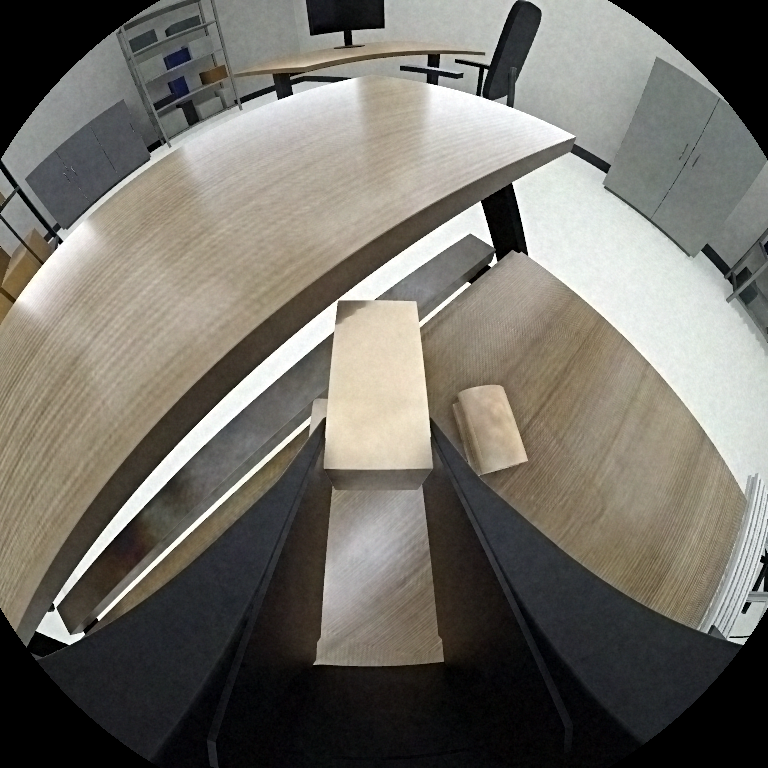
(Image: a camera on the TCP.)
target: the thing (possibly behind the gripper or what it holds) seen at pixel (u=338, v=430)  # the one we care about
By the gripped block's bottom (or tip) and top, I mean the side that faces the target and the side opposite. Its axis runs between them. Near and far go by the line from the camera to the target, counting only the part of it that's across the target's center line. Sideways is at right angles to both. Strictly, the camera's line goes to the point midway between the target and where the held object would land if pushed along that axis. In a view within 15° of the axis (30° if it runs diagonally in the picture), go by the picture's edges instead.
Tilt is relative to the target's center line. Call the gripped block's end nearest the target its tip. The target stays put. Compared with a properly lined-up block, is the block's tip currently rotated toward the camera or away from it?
The tip is rotated 6.9° toward the camera.

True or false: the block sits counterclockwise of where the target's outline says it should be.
True.

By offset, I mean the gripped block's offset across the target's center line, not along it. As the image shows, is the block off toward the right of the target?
Yes

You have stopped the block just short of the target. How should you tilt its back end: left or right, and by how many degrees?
Left, 6.4°
